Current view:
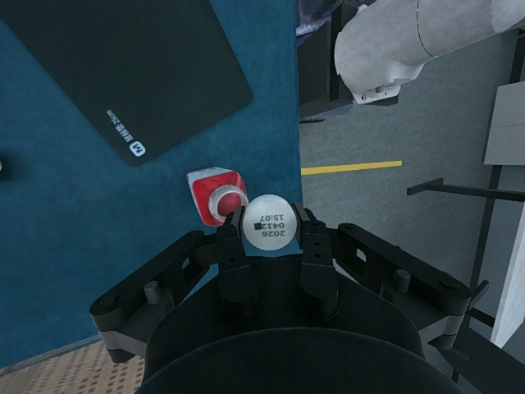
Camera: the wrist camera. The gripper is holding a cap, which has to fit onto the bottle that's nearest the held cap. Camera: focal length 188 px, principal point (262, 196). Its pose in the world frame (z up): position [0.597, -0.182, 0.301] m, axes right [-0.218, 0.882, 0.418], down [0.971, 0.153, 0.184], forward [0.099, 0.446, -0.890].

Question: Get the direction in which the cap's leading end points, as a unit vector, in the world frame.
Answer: [-0.07, 0.41, -0.91]
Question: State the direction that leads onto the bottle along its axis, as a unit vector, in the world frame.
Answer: [0.00, 0.00, -1.00]
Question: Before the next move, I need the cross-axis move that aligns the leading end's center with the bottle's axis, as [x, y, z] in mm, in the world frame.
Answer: [3.0, -17.9, 0.0]
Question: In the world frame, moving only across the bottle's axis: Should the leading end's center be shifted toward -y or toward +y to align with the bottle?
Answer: -y
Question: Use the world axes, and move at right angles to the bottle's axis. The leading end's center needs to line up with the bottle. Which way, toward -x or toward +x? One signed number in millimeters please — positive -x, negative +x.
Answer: -3.0
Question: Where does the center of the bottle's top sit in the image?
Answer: (232, 207)
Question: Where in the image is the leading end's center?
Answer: (269, 218)
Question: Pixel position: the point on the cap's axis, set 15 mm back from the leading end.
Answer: (269, 224)
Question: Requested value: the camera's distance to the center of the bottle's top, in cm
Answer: 18.5 cm
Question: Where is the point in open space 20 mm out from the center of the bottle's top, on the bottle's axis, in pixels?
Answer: (239, 212)
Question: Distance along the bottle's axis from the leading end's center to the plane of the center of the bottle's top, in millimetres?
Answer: Can't tell exactly at this size: probably 29 to 49 mm. A closer look would help.
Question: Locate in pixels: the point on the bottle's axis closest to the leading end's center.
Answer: (247, 220)
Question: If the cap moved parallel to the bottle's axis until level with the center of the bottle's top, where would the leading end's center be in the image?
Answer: (250, 206)
